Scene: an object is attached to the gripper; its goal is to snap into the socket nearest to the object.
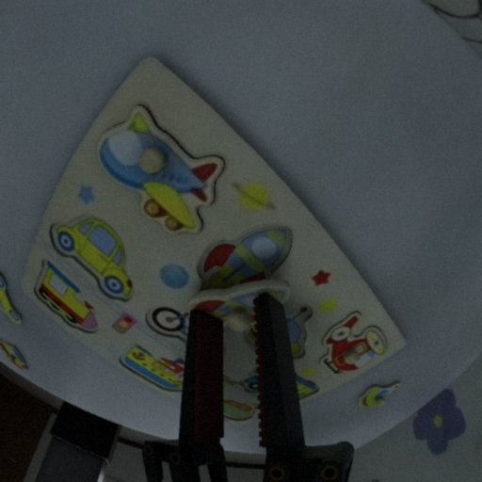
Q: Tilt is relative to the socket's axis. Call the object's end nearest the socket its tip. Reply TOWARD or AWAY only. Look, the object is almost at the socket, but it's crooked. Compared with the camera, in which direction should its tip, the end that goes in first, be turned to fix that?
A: AWAY

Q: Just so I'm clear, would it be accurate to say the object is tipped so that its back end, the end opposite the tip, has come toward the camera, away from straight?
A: No

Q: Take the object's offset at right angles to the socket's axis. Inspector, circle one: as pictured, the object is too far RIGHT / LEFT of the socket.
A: Left

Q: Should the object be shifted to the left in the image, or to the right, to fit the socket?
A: It should be shifted to the right.

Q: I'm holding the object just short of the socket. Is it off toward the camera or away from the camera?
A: It's off away from the camera.
